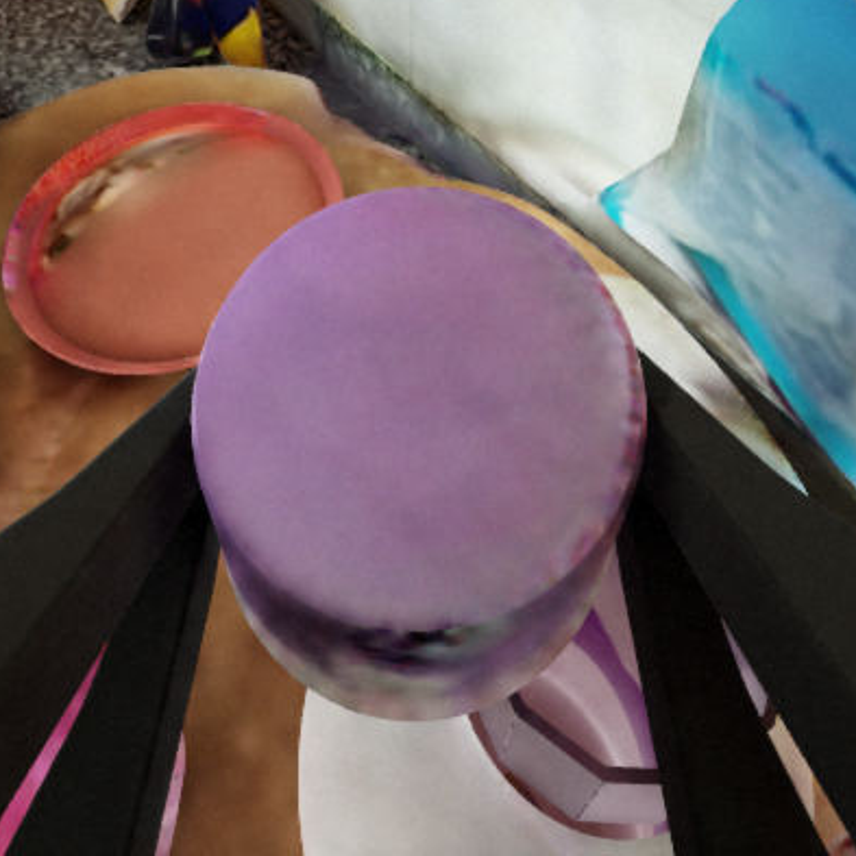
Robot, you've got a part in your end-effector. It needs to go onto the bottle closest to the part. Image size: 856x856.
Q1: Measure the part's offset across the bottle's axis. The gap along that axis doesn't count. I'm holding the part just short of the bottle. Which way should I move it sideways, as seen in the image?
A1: Right.
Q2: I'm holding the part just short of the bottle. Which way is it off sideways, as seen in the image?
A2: Left.
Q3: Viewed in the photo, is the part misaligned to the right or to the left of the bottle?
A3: Left
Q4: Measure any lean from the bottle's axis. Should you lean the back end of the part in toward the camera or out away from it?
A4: away
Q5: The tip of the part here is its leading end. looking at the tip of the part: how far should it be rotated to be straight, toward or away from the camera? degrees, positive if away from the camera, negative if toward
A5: -3°
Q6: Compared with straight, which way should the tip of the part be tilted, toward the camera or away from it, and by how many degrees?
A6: Toward the camera, 3°
